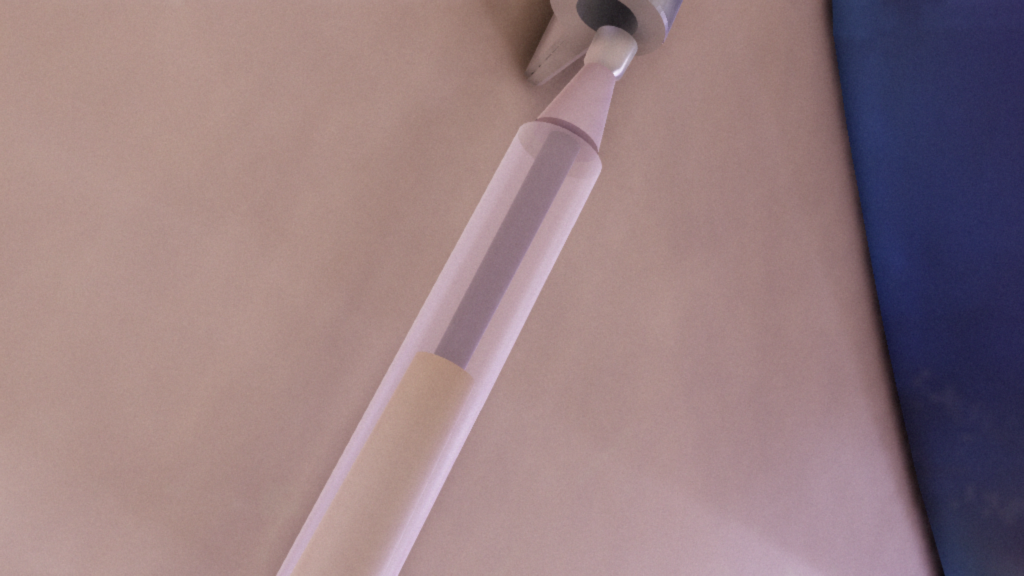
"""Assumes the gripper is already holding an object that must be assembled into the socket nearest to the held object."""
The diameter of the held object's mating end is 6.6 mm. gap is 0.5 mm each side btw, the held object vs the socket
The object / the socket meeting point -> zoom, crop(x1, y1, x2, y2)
crop(380, 0, 750, 370)
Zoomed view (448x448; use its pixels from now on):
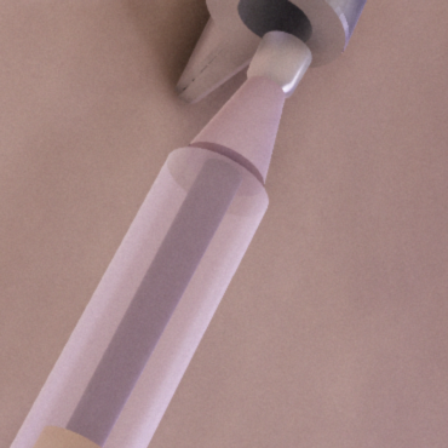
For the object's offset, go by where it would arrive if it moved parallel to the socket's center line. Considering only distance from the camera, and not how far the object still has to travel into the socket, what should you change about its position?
Move it closer to the camera
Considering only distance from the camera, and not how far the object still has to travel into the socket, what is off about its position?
It is too far from the camera
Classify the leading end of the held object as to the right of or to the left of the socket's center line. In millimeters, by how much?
2.2 mm right
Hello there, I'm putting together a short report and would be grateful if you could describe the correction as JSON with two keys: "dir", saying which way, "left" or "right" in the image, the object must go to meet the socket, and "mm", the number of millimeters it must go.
{"dir": "left", "mm": 2.2}
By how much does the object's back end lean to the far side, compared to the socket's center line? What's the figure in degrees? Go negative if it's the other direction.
-1
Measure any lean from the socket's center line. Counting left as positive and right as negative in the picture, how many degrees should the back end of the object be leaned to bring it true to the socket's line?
-2°
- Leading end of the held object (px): (286, 49)
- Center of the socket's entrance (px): (274, 19)
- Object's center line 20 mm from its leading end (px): (199, 217)
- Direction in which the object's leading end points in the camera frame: [0.43, -0.83, 0.35]
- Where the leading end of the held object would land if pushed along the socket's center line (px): (290, 41)
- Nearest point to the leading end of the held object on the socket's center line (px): (270, 28)
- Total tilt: 3°
